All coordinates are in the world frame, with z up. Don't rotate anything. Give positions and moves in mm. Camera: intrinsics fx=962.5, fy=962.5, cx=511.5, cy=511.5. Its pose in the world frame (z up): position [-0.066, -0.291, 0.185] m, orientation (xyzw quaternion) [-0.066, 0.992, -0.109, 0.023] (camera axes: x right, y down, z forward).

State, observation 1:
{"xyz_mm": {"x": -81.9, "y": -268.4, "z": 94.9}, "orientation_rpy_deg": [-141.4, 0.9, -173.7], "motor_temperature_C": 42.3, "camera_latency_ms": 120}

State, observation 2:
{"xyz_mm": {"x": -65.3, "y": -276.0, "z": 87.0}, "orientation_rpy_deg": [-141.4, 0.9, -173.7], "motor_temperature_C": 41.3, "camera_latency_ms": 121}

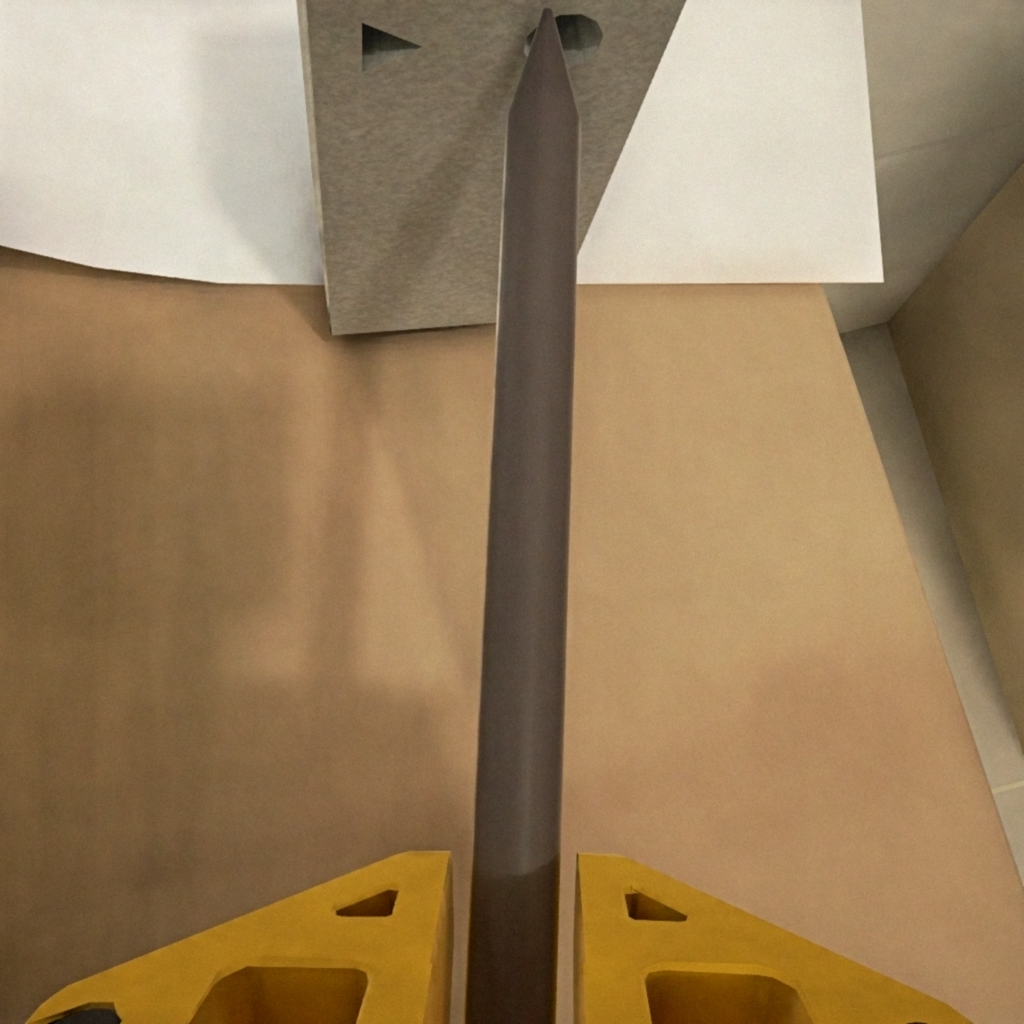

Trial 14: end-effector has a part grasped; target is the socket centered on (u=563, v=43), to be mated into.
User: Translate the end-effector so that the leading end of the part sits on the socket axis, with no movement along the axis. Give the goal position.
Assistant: {"x": -67.5, "y": -276.6, "z": 78.8}
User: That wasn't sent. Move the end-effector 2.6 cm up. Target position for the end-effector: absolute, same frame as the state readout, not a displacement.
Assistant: {"x": -65.3, "y": -276.0, "z": 113.0}
